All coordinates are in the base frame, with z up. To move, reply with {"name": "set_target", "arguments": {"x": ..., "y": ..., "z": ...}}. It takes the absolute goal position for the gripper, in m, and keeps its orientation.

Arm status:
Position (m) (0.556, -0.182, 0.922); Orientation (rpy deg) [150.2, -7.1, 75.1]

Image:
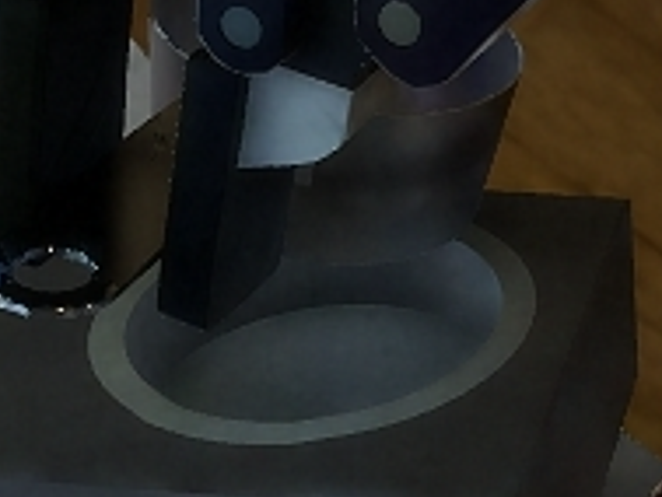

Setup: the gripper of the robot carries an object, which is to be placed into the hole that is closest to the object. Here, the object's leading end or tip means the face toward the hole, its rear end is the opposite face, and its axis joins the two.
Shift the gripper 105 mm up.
{"name": "set_target", "arguments": {"x": 0.556, "y": -0.182, "z": 1.027}}

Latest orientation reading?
[150.2, -7.1, 75.1]
